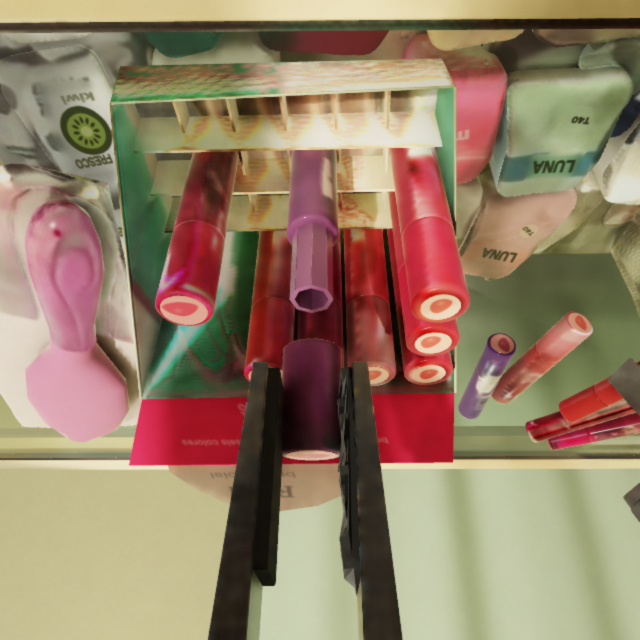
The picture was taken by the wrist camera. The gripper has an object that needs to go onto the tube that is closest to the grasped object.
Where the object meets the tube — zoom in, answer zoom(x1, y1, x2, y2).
zoom(160, 200, 420, 460)
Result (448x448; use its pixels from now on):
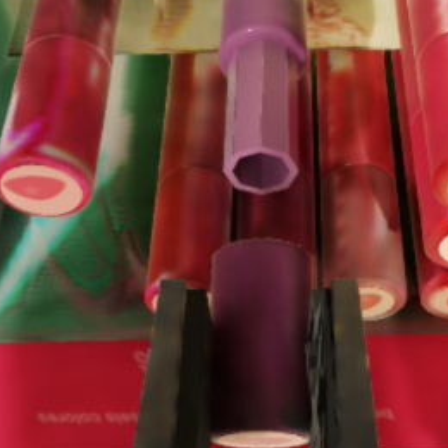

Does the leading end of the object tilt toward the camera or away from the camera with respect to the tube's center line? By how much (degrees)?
toward, 12°

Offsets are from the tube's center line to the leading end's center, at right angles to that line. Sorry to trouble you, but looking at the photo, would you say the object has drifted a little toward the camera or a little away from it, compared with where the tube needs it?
away

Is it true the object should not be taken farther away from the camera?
Yes

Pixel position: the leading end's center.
[262, 257]

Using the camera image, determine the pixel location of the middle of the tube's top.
[260, 171]

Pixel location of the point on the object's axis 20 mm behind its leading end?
[261, 375]

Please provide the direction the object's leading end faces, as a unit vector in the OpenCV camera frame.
[0.00, -0.90, 0.43]

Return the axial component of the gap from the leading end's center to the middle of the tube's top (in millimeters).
13.5 mm

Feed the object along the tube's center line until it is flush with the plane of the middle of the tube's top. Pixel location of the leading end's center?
[263, 194]
